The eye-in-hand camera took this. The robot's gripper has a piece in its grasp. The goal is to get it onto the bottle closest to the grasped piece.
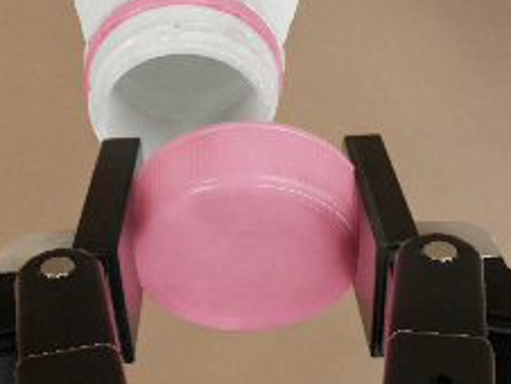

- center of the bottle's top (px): (182, 119)
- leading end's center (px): (246, 211)
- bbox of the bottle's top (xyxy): [93, 44, 273, 183]
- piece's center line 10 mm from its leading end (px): (248, 255)
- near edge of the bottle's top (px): (179, 44)
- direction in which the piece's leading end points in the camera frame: [-0.12, -0.71, 0.69]
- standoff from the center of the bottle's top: 24.1 mm
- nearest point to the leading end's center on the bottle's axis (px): (182, 210)
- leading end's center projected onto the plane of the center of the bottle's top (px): (239, 120)
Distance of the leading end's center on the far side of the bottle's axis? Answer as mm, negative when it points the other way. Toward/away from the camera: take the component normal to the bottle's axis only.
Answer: 0.8
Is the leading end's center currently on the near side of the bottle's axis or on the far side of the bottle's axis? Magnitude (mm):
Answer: far side, 0.8 mm
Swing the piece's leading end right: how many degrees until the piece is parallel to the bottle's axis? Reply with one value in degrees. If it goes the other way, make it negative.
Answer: -1
